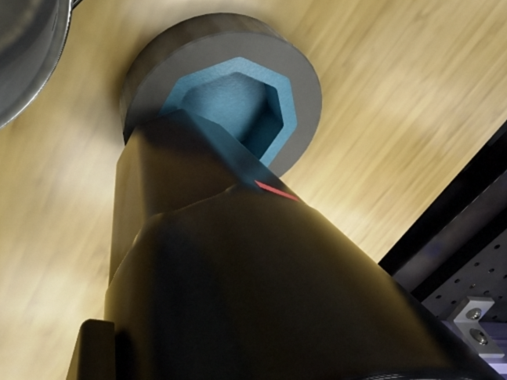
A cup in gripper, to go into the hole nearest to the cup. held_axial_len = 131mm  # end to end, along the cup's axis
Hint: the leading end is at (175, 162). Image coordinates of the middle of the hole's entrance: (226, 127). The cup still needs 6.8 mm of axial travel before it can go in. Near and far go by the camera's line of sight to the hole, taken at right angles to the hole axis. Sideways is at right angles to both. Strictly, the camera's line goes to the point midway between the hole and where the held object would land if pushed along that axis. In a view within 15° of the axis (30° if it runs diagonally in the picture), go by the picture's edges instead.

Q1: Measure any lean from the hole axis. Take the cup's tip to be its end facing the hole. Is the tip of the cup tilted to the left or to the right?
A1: The tip is tilted to the left.
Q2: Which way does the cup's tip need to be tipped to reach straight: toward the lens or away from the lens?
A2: Toward the lens, by 10°.
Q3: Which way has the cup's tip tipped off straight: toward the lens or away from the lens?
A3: Away from the lens, by 10°.
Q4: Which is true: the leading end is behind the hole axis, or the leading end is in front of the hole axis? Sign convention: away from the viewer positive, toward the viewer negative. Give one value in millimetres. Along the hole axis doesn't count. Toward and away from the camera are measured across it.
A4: 1.7
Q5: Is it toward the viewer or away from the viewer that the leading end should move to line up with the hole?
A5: Toward
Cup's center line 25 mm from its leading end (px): (187, 192)
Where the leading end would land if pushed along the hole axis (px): (172, 153)
